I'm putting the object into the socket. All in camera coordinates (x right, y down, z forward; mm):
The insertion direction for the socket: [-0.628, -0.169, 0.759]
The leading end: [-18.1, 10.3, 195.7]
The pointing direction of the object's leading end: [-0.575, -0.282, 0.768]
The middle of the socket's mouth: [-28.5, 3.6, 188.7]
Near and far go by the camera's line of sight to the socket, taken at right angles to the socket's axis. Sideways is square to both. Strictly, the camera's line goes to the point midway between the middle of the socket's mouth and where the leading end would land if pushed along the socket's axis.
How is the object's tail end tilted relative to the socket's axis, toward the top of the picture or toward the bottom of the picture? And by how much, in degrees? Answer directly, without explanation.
Down, 7°

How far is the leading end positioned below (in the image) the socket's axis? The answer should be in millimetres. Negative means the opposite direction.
2

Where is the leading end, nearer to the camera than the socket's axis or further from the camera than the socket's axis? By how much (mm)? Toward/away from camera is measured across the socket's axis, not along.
Further, 14 mm

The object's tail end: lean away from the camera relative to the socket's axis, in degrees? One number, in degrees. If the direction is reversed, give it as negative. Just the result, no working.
0
